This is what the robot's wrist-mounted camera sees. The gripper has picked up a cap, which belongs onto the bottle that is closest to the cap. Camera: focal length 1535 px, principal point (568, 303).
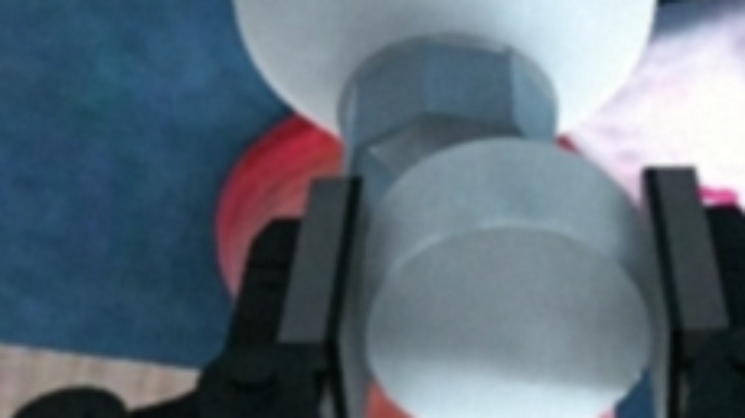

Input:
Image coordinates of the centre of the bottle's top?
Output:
(450, 191)

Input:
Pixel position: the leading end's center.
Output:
(505, 256)

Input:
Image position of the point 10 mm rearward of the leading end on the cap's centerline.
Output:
(507, 304)

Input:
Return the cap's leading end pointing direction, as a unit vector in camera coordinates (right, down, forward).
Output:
[-0.05, -0.62, 0.78]

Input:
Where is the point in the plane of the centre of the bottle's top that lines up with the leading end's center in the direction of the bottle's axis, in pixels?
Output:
(501, 167)

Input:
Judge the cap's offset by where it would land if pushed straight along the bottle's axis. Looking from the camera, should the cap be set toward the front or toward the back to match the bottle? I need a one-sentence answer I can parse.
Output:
It should be set toward the back.

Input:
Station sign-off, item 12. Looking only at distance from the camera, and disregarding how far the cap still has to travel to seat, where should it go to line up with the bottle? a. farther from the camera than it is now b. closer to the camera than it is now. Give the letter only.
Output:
a

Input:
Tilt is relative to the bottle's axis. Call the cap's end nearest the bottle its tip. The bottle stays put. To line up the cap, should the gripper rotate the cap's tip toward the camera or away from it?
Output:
Rotate the tip 12.2° toward the camera.

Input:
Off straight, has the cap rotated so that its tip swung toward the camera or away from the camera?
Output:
Away from the camera

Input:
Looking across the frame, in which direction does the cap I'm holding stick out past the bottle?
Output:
To the right.

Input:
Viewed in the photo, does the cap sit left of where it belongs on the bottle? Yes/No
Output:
No

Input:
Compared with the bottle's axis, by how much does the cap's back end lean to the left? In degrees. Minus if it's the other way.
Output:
0.8

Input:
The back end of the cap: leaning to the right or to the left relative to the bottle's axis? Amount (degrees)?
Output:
left, 0.8°
